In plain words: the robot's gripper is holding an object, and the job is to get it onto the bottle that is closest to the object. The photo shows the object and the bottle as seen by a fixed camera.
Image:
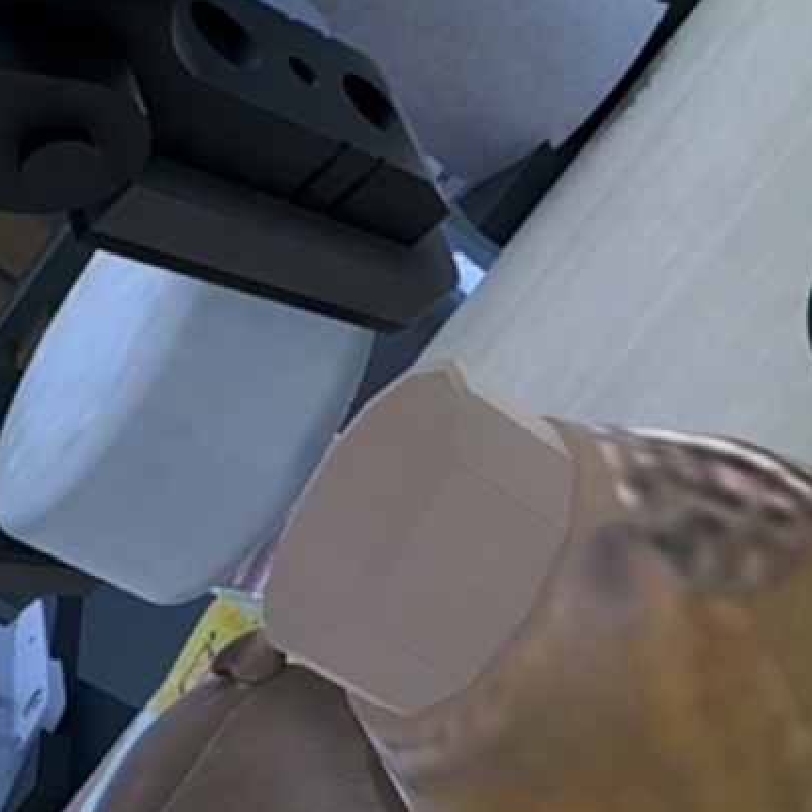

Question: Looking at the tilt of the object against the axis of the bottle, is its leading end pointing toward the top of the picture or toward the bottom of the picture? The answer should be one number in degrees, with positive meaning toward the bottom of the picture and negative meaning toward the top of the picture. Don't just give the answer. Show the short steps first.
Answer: Leading end at (255, 415)
10 mm back along its center line: (165, 365)
If it were straight, that would be at (166, 359)
The difference has a component of 5.8 px toward the bottom of the picture
At about 10.98 px/mm, that's 5.8 / 10.98 = 0.5 mm
Its tail end leans asin(0.5 / 10) = 3° that way, so its leading end points toward the top of the picture
So: -3
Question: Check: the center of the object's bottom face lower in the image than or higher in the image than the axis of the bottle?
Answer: higher
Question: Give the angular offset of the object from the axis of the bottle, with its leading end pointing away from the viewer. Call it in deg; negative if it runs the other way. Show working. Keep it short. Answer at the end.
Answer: If it were straight, the object would be seen about 74° from end-on
It's seen about 69° from end-on
Its tail end leans 74 - 69 = 5° toward the viewer, so its leading end points away from the viewer
So: 5
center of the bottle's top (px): (358, 498)
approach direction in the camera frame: [0.76, 0.53, 0.37]
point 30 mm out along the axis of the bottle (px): (99, 335)
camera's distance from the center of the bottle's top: 14.4 cm
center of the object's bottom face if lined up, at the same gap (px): (244, 426)
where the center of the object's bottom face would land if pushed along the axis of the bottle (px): (370, 488)
